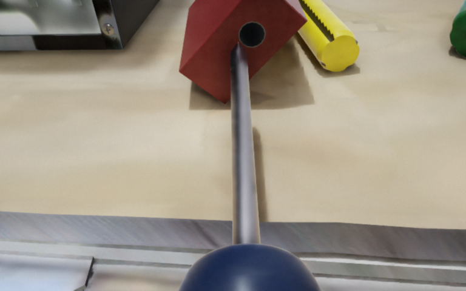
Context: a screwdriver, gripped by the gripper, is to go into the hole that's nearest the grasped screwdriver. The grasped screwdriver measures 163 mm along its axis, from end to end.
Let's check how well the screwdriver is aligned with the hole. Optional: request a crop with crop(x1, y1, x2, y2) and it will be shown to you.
crop(160, 0, 300, 140)
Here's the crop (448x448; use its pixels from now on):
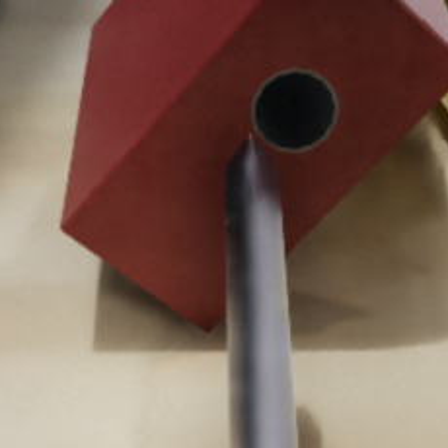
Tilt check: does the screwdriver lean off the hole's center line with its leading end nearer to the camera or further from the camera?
Nearer
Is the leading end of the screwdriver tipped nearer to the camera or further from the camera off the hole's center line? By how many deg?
Nearer, 4 deg
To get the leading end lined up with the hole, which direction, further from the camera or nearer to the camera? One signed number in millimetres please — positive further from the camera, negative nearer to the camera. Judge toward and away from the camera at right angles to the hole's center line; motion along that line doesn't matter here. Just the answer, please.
2.5
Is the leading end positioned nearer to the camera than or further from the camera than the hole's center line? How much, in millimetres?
Nearer, 2.5 mm
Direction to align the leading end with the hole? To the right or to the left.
Right
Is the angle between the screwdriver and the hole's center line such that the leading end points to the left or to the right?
Right
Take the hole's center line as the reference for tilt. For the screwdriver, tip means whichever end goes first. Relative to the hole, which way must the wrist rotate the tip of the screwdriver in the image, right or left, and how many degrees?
Left, 2 degrees
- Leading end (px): (250, 139)
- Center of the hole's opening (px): (295, 111)
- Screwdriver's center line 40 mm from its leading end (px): (261, 429)
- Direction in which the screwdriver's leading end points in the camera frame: [-0.01, -0.68, 0.74]
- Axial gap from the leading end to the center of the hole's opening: 10.5 mm
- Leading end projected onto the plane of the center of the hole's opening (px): (246, 93)
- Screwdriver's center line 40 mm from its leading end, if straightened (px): (273, 396)
